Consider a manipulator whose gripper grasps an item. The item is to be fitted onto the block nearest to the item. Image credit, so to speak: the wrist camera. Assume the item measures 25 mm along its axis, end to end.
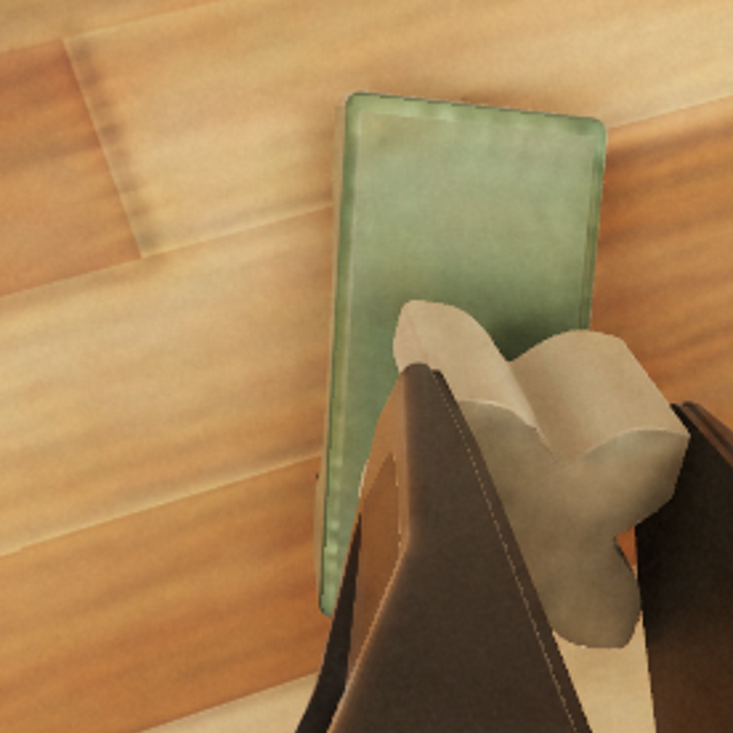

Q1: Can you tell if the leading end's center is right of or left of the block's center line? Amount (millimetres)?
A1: Right, 0.9 mm
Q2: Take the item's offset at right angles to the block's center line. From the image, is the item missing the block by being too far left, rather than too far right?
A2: No
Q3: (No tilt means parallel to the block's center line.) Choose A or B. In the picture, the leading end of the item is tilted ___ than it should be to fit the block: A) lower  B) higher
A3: B
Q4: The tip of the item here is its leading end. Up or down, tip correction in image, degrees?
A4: Down 12.4°
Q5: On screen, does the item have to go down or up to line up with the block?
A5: Up
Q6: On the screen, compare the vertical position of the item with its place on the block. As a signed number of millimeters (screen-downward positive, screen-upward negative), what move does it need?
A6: -2.1 mm
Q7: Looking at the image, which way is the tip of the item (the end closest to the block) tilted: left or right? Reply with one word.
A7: left
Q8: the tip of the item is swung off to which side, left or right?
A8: left
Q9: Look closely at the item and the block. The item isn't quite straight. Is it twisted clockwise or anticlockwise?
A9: clockwise
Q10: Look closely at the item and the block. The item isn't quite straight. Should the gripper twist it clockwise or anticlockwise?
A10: anticlockwise
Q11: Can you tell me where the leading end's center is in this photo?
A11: [491, 420]
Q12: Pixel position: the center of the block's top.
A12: [463, 374]
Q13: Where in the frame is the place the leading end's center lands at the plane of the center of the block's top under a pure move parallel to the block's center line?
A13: [471, 391]
